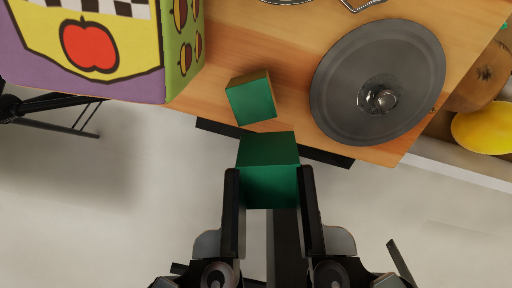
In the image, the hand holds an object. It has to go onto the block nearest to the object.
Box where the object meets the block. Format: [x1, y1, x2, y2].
[210, 30, 370, 190]
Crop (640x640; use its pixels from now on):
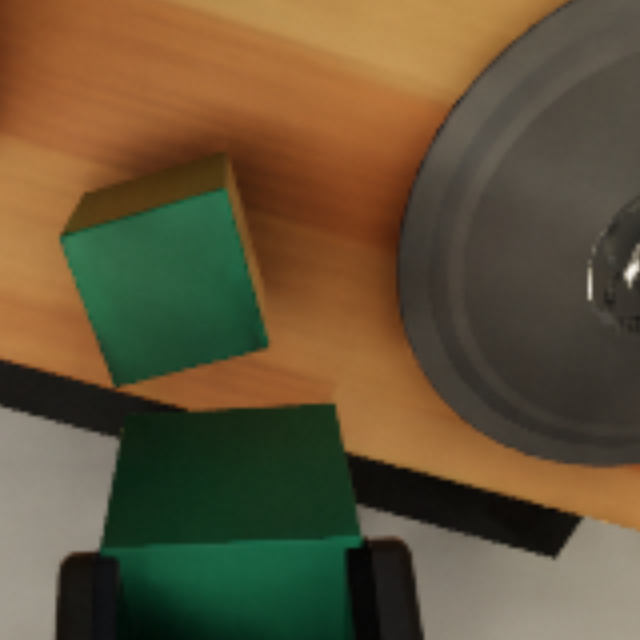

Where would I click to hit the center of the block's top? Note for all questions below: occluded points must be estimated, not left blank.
(166, 294)

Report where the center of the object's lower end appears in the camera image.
(235, 492)

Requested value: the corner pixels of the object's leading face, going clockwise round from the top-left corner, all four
(124, 413), (336, 401), (336, 563), (147, 571)

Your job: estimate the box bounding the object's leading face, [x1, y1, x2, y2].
[124, 401, 336, 571]

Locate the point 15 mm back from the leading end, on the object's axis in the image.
(236, 558)

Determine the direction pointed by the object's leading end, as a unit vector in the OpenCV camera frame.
[0.04, -0.55, 0.83]

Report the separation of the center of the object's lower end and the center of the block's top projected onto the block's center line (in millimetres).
34.9

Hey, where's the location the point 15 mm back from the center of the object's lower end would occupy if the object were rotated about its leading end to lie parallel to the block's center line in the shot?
(235, 552)

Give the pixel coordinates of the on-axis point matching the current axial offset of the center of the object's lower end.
(150, 382)

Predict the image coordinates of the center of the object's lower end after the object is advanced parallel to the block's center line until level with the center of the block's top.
(234, 388)

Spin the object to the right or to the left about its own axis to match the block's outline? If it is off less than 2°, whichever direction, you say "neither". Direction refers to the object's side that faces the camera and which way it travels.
Left

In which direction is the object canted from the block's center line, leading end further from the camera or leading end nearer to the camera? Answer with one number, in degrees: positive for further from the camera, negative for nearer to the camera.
-3

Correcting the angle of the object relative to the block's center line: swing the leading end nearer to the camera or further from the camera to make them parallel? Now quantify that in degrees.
3° further

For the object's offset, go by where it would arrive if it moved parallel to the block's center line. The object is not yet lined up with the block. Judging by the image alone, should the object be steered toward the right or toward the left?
Toward the left

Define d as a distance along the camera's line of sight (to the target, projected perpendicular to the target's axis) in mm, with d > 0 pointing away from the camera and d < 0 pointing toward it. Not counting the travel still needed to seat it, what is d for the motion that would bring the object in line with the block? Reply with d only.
-16.8

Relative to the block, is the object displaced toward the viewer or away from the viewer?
Away from the viewer
